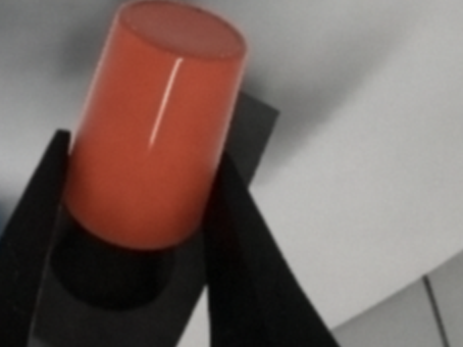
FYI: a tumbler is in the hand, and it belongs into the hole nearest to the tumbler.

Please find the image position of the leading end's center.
[133, 193]

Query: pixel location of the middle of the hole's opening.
[112, 250]

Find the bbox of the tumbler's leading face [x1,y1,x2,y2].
[61, 147, 202, 250]

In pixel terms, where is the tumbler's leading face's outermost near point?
[112, 244]

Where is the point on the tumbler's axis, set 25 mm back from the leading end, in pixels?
[154, 124]

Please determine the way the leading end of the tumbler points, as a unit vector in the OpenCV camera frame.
[-0.25, 0.81, 0.52]

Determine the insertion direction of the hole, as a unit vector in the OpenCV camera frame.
[-0.26, 0.68, 0.68]

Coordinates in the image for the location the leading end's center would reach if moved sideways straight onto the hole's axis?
[129, 207]

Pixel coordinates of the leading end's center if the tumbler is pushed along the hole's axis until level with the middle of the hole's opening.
[116, 238]

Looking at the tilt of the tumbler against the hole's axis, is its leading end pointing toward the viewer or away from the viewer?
Toward

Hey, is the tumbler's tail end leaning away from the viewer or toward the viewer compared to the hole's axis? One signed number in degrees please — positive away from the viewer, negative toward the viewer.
11.5

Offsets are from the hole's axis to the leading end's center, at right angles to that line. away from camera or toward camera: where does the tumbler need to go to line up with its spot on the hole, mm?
toward camera, 4.8 mm
